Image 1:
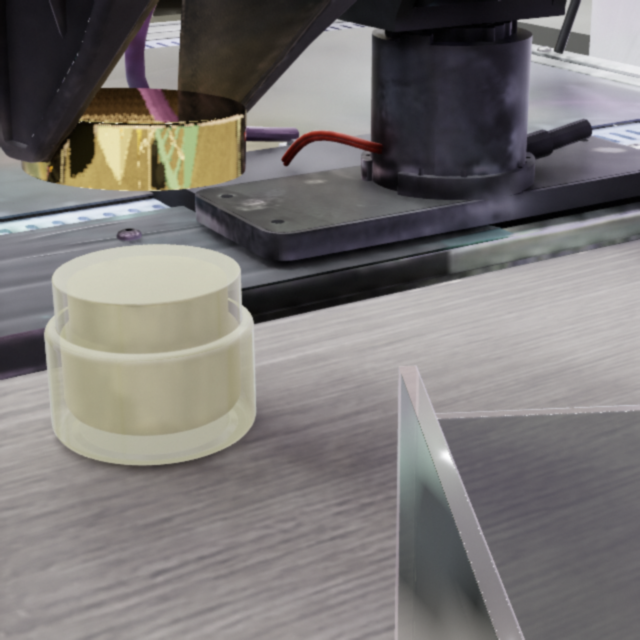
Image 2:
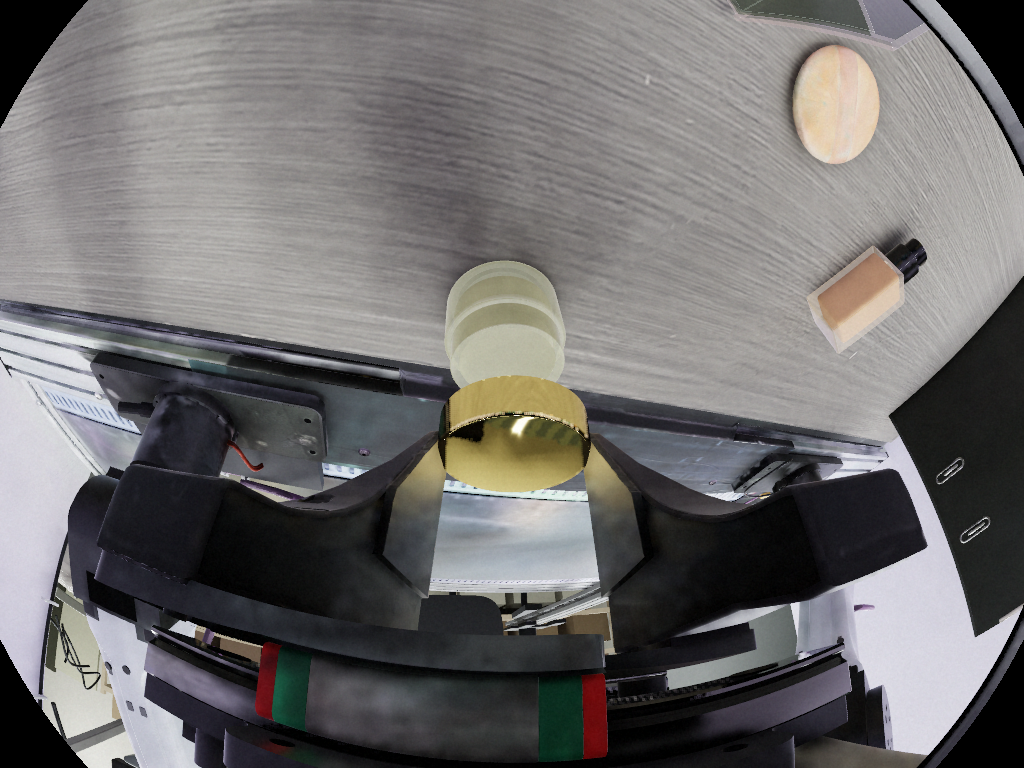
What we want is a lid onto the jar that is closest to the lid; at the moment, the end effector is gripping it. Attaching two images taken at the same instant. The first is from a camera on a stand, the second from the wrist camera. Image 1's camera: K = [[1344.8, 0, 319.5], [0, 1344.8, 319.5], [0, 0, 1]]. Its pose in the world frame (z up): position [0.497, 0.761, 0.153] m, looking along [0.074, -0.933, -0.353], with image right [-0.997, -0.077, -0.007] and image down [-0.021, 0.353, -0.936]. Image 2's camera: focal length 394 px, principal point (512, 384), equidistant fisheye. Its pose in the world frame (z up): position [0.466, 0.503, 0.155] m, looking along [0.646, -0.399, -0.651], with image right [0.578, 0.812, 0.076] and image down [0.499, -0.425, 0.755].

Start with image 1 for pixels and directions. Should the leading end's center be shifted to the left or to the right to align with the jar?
Right

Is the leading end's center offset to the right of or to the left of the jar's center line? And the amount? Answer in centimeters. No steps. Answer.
0.16 cm left

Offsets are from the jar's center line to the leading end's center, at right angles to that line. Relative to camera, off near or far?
Far

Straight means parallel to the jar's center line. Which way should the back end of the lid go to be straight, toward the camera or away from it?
Toward the camera, by 2°.

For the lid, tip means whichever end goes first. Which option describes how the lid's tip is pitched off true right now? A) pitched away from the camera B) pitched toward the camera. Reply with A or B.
B

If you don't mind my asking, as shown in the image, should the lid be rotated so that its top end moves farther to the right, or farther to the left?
Its top end should move 3° farther to the left.

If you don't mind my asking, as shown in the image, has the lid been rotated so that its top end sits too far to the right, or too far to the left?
Its top end sits 3° too far to the right.
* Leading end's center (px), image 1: (134, 166)
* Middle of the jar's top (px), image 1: (147, 271)
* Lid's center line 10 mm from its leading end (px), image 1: (134, 126)
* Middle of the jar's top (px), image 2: (507, 367)
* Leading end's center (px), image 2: (513, 424)
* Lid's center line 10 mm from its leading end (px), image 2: (514, 446)
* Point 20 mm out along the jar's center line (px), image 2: (511, 405)
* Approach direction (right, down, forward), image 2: [-0.08, -0.76, 0.65]
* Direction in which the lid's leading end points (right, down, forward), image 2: [-0.01, -0.75, 0.66]
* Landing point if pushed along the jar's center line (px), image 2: (508, 371)
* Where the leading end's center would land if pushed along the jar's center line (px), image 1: (140, 270)

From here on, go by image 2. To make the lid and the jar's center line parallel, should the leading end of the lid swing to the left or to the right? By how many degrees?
4° left

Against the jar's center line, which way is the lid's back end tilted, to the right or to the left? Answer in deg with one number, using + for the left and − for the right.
4

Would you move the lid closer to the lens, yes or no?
Yes
